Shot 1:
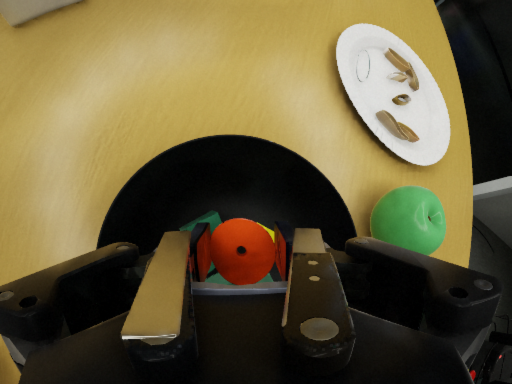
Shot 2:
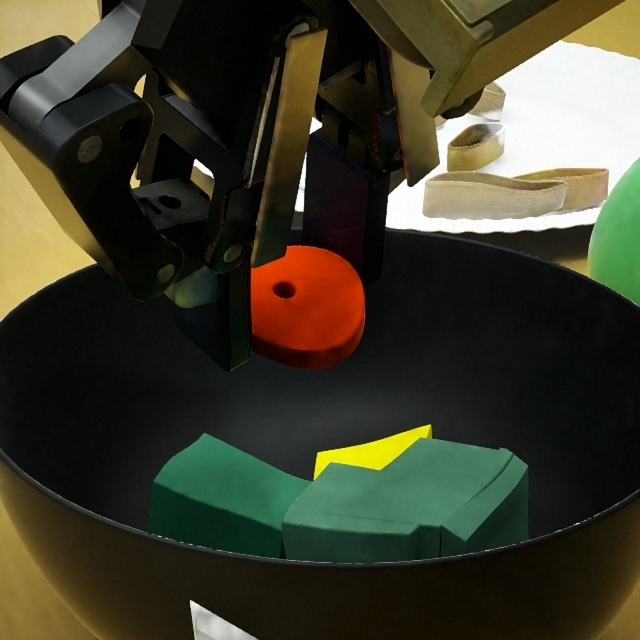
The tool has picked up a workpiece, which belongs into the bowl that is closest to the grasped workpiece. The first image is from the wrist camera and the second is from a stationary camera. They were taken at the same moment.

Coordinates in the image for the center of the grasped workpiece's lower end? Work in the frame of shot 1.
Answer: [242, 251]
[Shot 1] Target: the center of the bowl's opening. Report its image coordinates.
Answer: [240, 275]
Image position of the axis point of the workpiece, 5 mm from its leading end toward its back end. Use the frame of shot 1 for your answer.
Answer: [242, 254]
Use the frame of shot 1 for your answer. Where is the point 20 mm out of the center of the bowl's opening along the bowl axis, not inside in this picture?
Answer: [249, 280]
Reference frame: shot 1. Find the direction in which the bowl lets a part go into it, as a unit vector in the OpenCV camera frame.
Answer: [-0.27, 0.18, 0.95]
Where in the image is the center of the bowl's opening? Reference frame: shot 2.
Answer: [332, 368]
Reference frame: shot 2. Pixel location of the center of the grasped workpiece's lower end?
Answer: [294, 318]
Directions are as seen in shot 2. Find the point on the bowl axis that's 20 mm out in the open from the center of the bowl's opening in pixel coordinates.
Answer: [334, 291]
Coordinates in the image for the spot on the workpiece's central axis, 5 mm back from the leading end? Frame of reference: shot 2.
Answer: [293, 303]
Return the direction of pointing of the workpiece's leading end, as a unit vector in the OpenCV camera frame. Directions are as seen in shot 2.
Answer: [0.01, 0.69, 0.72]
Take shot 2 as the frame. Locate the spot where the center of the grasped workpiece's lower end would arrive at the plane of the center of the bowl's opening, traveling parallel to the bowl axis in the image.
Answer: [293, 346]
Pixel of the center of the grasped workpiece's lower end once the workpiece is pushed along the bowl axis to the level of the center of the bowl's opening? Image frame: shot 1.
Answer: [240, 250]
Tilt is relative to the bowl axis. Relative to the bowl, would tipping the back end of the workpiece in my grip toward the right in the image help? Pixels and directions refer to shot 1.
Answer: Yes
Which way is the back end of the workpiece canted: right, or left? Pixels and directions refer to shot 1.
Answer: It's canted left.
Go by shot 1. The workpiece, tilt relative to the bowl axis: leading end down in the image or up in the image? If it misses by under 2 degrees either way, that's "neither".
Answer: up
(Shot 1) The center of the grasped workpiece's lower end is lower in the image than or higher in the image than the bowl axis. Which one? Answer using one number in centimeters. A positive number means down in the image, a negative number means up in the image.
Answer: -1.4
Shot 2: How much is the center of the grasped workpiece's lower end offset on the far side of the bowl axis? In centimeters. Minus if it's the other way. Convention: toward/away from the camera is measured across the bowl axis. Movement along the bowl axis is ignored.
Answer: 1.1
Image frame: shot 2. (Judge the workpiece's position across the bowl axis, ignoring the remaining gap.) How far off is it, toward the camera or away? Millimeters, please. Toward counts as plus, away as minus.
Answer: -11 mm
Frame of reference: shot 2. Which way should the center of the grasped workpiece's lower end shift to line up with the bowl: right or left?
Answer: right
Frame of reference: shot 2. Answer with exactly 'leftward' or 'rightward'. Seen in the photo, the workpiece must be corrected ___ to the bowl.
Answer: rightward
